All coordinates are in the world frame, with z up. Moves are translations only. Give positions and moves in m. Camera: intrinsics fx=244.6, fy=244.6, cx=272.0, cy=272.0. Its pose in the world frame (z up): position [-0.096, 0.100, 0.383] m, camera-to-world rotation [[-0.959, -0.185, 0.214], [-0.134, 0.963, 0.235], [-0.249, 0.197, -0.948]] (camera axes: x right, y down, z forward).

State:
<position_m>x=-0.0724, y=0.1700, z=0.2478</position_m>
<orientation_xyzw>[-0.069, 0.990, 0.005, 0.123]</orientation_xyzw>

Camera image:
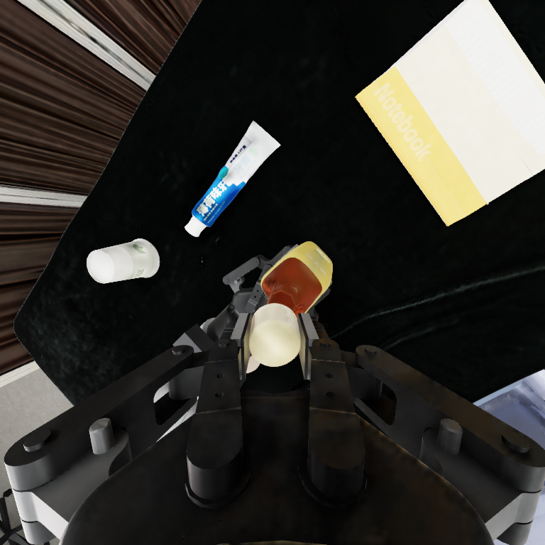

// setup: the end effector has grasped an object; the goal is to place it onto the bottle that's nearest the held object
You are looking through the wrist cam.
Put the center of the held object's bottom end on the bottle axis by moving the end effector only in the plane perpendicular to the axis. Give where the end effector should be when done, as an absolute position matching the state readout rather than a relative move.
x=-0.0684, y=0.1696, z=0.2478

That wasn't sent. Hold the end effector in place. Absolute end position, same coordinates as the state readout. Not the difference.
x=-0.0724, y=0.1700, z=0.2478
